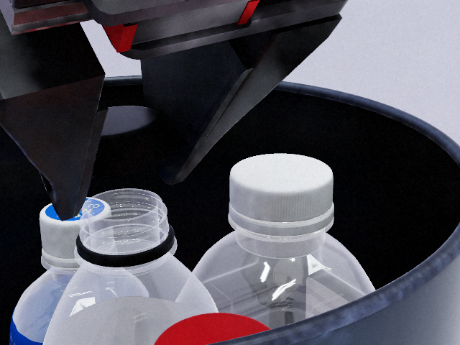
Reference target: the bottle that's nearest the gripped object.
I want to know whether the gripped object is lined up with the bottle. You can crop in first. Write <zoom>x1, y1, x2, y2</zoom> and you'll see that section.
<zoom>0, 90, 170, 260</zoom>
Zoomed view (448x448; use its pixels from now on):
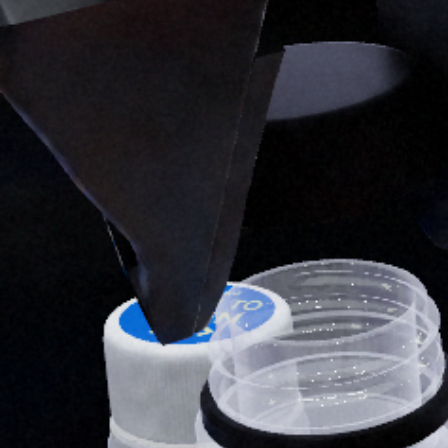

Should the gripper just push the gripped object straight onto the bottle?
Not yet. Swing the gripped object's tail end 4° to the right, pivoting on its leading end. Then guide it straight on.
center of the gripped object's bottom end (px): x=306, y=175
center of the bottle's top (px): x=321, y=299
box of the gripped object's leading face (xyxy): [172, 128, 437, 229]
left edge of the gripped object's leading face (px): x=172, y=194
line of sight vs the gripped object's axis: 69°
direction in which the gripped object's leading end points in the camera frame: [0.08, 0.91, 0.40]
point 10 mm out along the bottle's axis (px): x=314, y=220
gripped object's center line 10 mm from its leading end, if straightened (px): x=298, y=91
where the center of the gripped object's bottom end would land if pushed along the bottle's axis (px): x=317, y=300
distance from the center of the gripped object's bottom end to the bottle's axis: 1 mm
